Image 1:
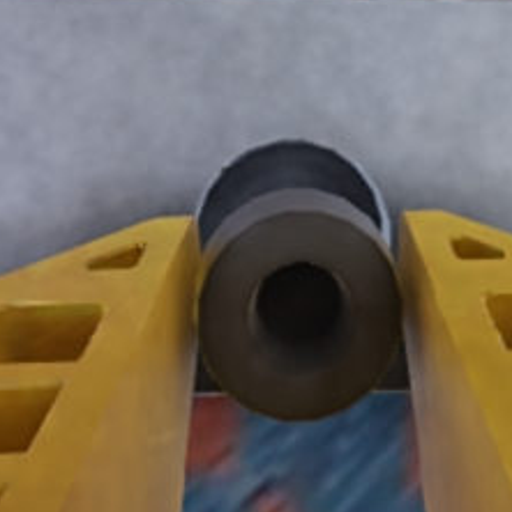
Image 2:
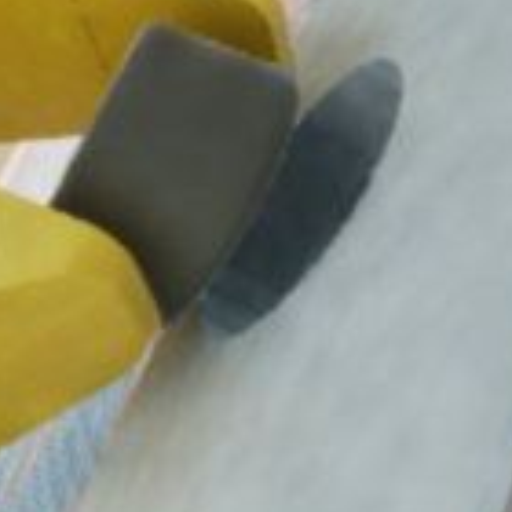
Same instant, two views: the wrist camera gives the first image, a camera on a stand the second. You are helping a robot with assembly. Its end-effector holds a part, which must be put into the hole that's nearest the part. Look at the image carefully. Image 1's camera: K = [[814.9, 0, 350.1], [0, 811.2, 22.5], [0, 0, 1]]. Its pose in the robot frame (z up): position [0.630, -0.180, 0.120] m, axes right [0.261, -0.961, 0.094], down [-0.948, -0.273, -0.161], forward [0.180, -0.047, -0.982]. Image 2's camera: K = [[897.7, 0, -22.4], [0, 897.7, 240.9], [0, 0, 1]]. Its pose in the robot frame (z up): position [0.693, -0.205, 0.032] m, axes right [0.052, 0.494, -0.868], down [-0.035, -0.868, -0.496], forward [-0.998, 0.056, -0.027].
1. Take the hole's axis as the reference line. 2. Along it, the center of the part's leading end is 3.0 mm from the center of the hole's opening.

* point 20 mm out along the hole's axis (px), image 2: (81, 78)
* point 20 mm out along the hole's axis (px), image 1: (296, 258)
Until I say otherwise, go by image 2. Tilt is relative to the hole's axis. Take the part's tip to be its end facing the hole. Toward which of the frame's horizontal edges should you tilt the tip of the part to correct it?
Toward the bottom edge
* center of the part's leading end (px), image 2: (226, 208)
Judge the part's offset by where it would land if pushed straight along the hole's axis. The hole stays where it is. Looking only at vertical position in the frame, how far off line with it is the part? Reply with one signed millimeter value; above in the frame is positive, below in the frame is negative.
-3.4 mm
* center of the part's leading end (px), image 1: (296, 288)
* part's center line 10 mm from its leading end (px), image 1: (300, 308)
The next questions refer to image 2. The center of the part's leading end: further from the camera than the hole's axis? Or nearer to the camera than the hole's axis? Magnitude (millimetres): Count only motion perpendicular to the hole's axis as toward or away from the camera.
further, 4.8 mm
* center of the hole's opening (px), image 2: (291, 199)
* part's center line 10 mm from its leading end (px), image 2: (125, 156)
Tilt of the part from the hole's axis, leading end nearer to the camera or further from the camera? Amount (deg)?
nearer, 3.3°
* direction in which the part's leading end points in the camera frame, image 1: [-0.11, 0.09, 0.99]
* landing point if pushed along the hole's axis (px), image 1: (295, 284)
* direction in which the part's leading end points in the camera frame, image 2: [0.88, 0.46, -0.04]
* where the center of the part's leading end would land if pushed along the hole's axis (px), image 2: (255, 225)
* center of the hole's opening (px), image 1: (291, 239)
